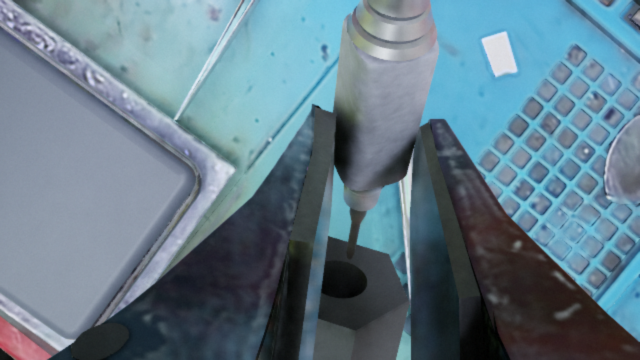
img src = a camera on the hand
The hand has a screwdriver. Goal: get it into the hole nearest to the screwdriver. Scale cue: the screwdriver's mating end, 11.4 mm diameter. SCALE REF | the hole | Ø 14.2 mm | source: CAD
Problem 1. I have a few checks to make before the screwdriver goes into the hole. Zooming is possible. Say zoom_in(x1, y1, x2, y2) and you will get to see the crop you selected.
zoom_in(210, 120, 450, 360)
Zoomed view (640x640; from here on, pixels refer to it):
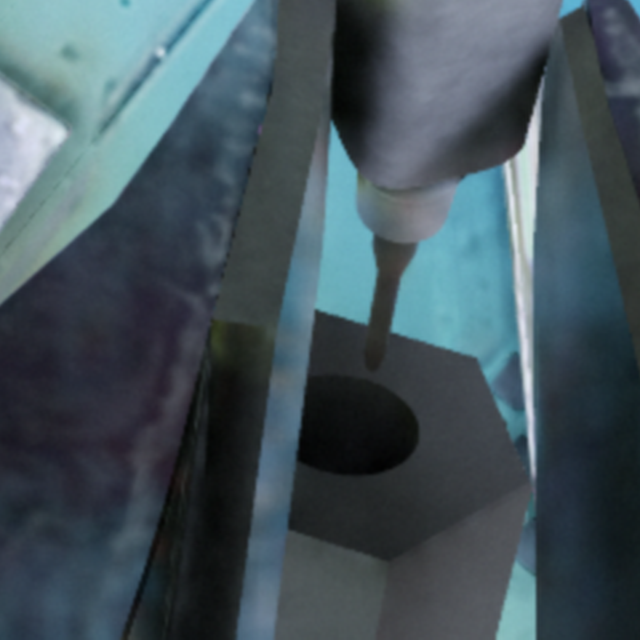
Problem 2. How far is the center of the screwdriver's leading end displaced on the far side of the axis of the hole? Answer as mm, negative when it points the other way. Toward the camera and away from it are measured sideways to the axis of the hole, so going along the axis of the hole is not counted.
-0.5
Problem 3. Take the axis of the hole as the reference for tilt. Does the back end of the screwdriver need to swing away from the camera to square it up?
Yes
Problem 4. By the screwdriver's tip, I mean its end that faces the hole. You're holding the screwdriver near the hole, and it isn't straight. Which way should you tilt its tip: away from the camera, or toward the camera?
toward
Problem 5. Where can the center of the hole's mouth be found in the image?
(343, 423)
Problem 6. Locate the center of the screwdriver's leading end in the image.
(371, 369)
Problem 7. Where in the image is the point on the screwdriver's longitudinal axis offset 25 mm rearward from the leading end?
(401, 210)
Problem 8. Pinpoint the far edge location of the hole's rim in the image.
(352, 376)
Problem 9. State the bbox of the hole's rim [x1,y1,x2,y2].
[267, 374, 419, 475]
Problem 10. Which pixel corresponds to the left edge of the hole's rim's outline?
(268, 410)
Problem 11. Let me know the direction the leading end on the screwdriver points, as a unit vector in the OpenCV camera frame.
[-0.06, 0.60, 0.80]
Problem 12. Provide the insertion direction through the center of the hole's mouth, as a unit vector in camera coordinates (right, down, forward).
[-0.11, 0.84, 0.53]
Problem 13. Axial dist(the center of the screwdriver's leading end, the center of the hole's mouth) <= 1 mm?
no
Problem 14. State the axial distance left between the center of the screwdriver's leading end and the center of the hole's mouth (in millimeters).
7.2 mm
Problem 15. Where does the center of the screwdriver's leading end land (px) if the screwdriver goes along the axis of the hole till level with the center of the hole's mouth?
(361, 430)
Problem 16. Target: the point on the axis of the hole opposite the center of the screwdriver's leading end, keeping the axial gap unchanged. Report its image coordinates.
(353, 362)
